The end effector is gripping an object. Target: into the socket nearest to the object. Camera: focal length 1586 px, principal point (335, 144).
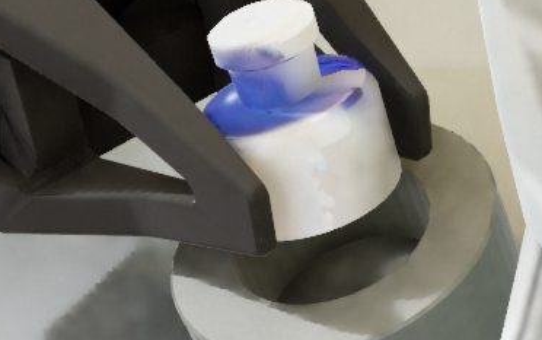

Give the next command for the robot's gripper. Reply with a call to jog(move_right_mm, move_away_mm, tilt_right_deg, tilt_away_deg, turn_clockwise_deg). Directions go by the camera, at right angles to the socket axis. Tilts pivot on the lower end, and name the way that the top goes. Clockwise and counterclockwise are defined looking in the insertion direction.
jog(0.0, -0.2, -5, -10, 0)
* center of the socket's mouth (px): (329, 228)
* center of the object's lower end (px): (312, 190)
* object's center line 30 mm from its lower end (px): (262, 40)
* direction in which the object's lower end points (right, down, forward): [0.28, 0.85, 0.44]
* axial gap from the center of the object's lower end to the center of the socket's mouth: 0.9 cm
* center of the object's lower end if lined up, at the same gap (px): (313, 190)
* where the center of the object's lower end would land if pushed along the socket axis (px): (329, 228)
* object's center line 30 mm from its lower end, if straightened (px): (255, 59)
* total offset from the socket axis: 0.0 cm
